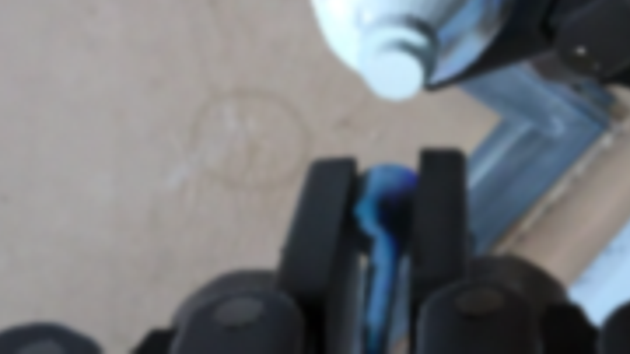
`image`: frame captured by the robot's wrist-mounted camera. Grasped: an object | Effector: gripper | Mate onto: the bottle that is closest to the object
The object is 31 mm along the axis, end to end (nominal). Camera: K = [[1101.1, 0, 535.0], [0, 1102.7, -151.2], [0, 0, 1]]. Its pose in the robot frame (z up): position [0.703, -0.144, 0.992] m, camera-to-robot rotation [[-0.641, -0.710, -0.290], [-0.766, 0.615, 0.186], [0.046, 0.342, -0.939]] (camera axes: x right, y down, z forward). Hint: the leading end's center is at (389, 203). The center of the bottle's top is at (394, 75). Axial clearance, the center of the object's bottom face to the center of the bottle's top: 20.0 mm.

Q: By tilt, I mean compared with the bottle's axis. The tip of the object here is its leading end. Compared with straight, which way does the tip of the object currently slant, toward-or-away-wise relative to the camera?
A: Away from the camera
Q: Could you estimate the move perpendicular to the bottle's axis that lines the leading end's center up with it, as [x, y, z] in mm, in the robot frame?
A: [7.2, -5.7, 0.0]
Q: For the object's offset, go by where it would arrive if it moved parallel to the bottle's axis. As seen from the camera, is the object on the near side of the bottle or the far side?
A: far
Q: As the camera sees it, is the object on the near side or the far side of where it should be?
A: the far side
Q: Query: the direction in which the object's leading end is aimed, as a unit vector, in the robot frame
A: [-0.05, 0.05, -1.00]
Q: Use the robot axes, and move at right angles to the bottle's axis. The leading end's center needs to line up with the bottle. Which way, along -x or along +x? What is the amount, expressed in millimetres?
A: +x, 7.2 mm
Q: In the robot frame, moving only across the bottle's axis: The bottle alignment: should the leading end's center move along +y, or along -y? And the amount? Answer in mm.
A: -y, 5.7 mm
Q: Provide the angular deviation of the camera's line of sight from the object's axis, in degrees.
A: 34 degrees
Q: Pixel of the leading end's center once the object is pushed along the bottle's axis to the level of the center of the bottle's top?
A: (398, 124)
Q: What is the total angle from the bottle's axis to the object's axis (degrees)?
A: 4 degrees
